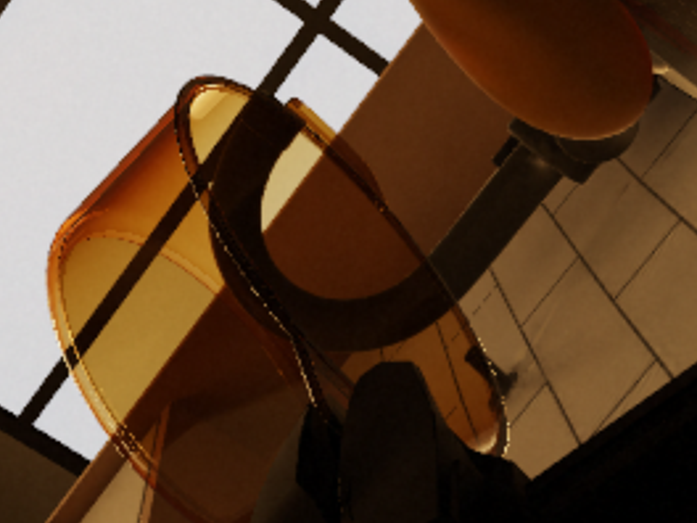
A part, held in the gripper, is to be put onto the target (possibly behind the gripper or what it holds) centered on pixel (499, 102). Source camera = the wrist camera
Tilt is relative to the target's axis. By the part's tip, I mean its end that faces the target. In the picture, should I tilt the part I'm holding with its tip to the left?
Yes

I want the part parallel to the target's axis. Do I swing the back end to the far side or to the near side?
Near side

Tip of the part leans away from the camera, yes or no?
No
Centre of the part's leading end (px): (353, 259)
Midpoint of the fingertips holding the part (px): (401, 443)
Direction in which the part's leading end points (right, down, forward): [0.74, -0.62, -0.26]
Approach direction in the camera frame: [0.59, -0.78, -0.18]
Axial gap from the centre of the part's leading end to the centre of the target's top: 37.3 mm
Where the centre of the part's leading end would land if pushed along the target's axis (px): (484, 90)
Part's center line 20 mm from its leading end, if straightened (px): (287, 345)
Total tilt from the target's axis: 13.4 degrees
